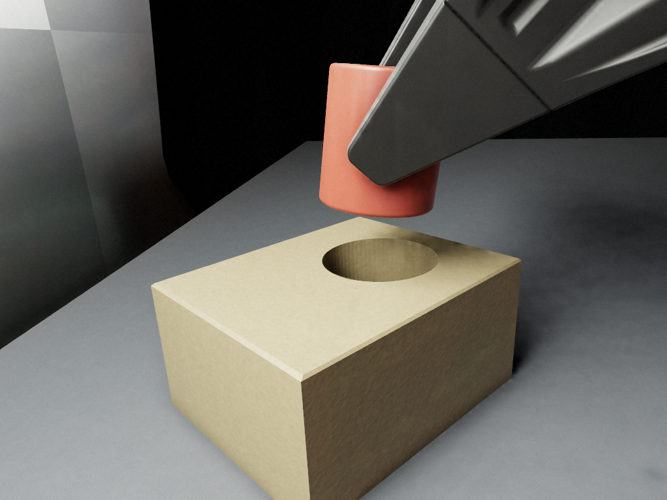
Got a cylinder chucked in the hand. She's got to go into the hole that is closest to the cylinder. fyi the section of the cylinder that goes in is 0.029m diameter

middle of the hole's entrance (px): [379, 257]
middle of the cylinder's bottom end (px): [375, 203]
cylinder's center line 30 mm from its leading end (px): [388, 77]
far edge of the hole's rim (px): [379, 238]
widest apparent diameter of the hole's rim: 117 px
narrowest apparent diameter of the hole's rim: 43 px
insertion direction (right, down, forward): [0.04, 0.94, 0.35]
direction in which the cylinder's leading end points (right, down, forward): [-0.07, 0.94, 0.32]
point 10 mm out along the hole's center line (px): [379, 221]
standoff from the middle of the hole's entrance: 16 mm
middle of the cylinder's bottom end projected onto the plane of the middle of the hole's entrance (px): [376, 262]
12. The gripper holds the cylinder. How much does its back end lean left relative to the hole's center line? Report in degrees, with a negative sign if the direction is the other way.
-7
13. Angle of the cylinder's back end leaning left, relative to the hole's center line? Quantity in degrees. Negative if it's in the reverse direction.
-7
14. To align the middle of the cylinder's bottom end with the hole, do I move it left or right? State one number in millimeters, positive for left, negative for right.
-1
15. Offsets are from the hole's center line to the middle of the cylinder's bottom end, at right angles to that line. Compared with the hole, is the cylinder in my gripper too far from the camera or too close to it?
It's too close to the camera.
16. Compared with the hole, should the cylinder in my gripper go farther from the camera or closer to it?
It should go farther from the camera.
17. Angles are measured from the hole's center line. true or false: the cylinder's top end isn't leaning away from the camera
false
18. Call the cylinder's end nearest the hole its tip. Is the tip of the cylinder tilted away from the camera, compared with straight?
No
